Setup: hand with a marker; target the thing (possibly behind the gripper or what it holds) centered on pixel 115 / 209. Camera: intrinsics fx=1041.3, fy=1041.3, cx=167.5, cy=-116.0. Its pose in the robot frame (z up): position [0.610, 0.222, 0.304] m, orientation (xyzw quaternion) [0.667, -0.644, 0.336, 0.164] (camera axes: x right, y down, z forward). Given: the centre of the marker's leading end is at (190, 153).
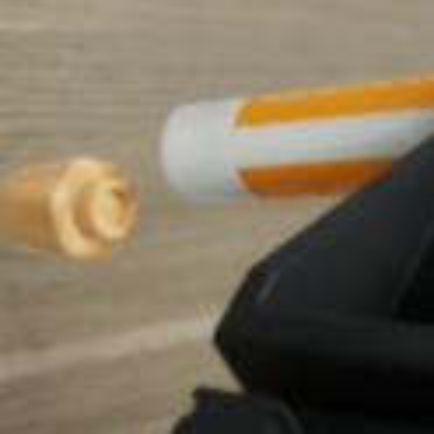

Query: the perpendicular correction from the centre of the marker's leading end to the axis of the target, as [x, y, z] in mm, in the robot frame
[-9.1, 8.8, 0.0]

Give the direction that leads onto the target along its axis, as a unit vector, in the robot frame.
[0.00, 0.00, -1.00]

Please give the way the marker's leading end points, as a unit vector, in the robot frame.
[-0.03, 0.14, -0.99]

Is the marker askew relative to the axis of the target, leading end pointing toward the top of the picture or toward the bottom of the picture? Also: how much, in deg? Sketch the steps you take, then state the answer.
Leading end at (190, 153)
30 mm back along its center line: (329, 141)
If it were straight, that would be at (314, 148)
The difference has a component of 7.6 px toward the top of the picture
At about 6.26 px/mm, that's 7.6 / 6.26 = 1.2 mm
Its back end leans asin(1.2 / 30) = 2° that way, so its leading end points toward the bottom of the picture
Answer: Down, 2°

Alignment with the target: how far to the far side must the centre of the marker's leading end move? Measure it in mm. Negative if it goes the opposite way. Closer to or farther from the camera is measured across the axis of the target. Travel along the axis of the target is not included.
-8.3

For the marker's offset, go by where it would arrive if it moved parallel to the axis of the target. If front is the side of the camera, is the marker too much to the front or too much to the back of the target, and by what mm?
Too much to the back, 8.3 mm.

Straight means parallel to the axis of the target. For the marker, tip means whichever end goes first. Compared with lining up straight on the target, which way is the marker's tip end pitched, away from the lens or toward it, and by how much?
Toward the lens, 8°

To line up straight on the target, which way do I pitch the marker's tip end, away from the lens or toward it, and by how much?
Away from the lens, 8°

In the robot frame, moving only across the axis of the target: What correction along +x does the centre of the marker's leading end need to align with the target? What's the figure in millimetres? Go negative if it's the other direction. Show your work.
Move toward the bottom of the picture ≈ 9.6 mm, along [-1.00, 0.06, 0.00]
Move to the far side ≈ -8.3 mm, along [-0.06, -1.00, 0.00]
x: 9.6 × -1.0 + -8.3 × -0.06 = -9.1 mm
Answer: -9.1

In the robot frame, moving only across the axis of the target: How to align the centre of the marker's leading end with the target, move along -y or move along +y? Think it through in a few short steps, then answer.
Move toward the bottom of the picture ≈ 9.6 mm, along [-1.00, 0.06, 0.00]
Move to the far side ≈ -8.3 mm, along [-0.06, -1.00, 0.00]
y: 9.6 × 0.06 + -8.3 × -1.0 = 8.9 mm
Answer: +y

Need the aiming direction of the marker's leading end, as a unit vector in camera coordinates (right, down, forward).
[-0.76, 0.23, 0.61]

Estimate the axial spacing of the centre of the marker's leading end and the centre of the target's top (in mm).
11.8 mm

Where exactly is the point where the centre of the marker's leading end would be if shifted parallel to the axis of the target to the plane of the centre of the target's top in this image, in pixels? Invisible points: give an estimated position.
(149, 155)
